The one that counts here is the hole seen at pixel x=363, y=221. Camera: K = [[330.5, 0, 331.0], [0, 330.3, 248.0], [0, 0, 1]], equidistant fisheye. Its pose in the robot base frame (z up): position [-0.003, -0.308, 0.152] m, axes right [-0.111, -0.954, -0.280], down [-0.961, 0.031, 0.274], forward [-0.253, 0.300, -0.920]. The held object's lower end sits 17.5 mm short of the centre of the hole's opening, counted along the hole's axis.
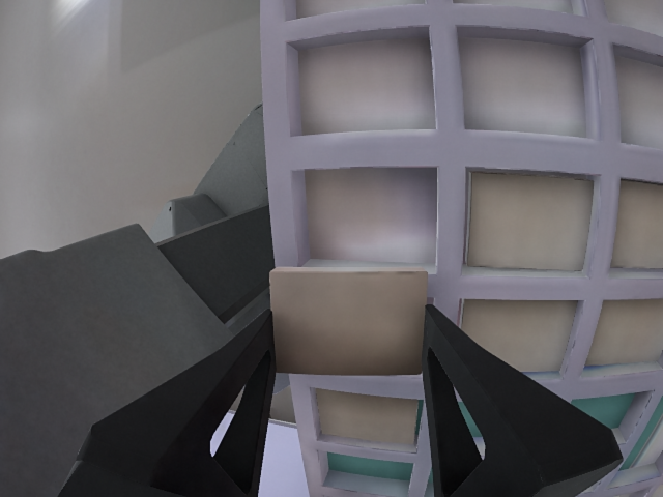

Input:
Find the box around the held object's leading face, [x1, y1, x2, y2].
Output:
[276, 266, 422, 363]

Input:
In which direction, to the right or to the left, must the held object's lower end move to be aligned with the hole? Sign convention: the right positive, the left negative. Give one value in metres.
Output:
0.001

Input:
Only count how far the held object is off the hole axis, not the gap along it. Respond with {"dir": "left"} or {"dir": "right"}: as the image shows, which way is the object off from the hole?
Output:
{"dir": "left"}

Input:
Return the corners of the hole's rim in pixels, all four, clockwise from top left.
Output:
[291, 170], [438, 166], [436, 275], [298, 269]

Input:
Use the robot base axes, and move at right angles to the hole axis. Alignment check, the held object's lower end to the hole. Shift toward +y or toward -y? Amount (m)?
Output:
-y, 0.005 m

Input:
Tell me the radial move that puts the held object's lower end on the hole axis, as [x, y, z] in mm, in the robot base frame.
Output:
[31.6, -4.8, 0.0]

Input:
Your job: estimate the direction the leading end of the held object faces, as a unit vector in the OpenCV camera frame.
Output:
[0.08, -0.10, 0.99]

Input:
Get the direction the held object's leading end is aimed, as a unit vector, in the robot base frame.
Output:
[-0.16, 0.22, -0.96]

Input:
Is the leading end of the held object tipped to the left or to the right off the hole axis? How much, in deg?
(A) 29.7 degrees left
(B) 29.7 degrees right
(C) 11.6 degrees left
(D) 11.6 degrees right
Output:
C

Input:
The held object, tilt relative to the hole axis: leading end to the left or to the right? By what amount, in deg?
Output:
left, 11.6 degrees

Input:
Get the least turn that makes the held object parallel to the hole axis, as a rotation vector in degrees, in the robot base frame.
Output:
[-13, -9, 0]

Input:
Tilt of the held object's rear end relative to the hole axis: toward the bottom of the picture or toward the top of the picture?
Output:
up

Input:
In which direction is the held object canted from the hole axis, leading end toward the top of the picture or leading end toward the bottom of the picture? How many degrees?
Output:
down, 10.6 degrees

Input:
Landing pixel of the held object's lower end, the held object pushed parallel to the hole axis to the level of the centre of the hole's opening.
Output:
[358, 298]

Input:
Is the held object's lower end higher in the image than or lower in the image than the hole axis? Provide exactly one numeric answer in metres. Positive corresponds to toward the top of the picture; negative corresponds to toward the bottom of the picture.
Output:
-0.032

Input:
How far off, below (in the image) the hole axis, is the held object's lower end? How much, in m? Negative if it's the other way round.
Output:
0.032
